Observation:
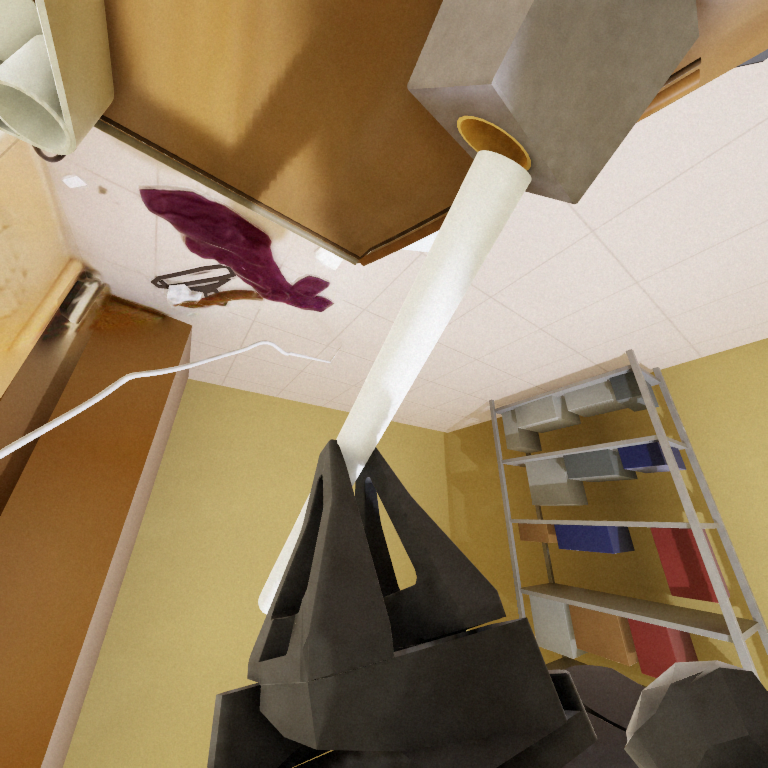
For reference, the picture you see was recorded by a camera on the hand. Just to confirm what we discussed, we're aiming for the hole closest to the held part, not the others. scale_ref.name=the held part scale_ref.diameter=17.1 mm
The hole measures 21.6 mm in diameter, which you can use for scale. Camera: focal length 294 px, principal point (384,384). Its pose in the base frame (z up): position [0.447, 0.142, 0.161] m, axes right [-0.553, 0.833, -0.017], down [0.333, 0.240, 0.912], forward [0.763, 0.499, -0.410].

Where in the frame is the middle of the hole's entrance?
(493,145)
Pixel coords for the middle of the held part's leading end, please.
(503,167)
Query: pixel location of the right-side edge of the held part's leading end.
(530,181)
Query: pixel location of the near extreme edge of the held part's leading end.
(510,158)
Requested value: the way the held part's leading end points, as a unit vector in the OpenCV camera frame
[0.42, -0.79, -0.44]
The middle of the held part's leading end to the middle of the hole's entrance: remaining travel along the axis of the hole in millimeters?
2.7 mm
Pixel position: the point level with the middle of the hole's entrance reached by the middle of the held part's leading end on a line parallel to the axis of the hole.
(510,157)
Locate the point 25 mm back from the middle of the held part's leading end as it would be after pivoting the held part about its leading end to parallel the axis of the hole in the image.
(453,251)
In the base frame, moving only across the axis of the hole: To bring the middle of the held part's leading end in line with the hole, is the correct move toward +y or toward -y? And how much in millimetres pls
-y, 5.0 mm
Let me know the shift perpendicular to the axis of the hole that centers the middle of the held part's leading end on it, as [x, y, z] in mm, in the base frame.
[1.4, -5.0, -2.2]
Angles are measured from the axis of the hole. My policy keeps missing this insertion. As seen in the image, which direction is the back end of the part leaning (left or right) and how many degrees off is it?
Right, 3 degrees
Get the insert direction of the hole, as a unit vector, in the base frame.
[-0.84, 0.00, -0.54]
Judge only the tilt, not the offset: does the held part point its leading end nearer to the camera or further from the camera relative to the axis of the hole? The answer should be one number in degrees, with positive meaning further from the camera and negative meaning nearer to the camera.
-1
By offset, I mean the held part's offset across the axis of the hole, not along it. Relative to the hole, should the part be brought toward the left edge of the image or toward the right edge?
It should be brought toward the left edge.
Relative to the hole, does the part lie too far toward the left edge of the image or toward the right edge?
It lies too far toward the right edge.
